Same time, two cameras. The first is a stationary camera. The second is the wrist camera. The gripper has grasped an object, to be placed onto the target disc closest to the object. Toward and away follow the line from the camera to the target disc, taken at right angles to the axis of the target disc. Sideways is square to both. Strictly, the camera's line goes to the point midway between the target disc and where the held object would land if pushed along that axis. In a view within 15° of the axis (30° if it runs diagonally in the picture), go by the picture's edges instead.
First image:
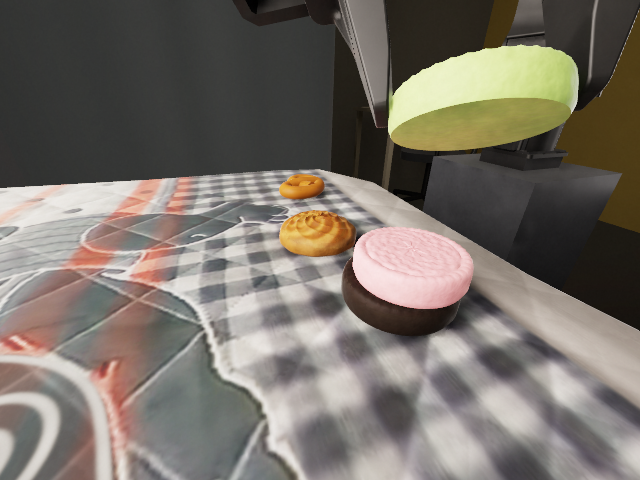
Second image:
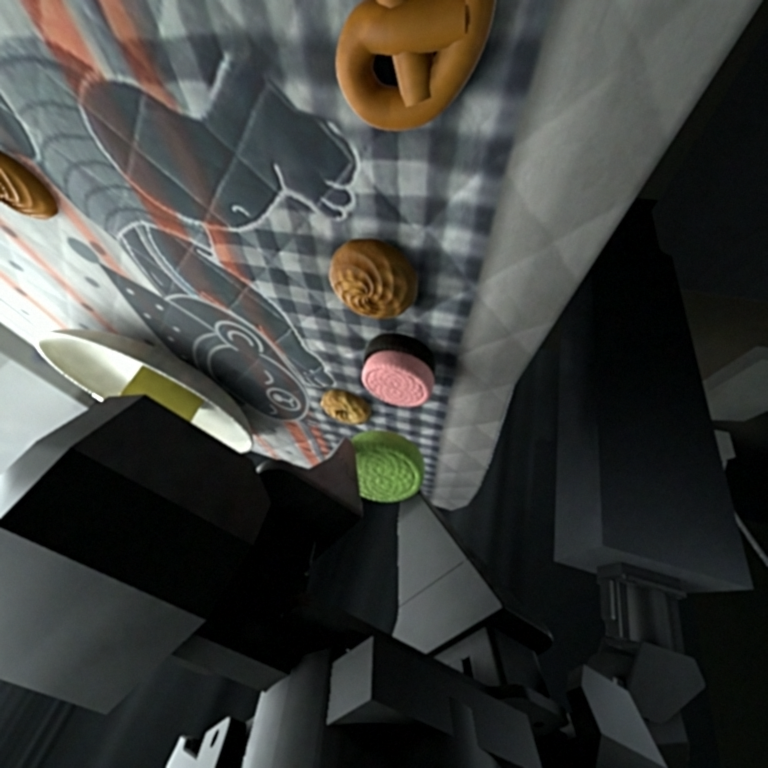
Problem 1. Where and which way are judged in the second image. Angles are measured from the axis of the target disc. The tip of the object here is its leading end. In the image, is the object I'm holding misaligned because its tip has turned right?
No
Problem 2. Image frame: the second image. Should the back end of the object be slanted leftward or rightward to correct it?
It should be slanted leftward.
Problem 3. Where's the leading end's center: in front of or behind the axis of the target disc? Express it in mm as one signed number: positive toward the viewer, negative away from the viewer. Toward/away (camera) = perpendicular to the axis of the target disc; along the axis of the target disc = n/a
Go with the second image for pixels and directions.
-6.3
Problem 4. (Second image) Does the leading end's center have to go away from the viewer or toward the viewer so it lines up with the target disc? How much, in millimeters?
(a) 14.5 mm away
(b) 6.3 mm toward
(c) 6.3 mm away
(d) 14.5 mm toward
b
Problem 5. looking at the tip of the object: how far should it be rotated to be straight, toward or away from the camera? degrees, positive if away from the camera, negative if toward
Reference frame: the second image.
-23°
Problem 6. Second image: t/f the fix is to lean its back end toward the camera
false
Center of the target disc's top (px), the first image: [412, 248]
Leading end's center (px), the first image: [468, 131]
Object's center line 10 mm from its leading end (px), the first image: [470, 92]
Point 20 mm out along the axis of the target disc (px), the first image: [423, 192]
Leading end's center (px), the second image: [383, 460]
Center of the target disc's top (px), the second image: [395, 388]
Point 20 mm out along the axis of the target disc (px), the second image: [384, 419]
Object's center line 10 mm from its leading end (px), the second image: [380, 475]
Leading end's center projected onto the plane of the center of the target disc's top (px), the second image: [403, 397]
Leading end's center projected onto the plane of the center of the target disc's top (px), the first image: [437, 256]
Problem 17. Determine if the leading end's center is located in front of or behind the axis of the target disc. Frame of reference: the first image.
In front
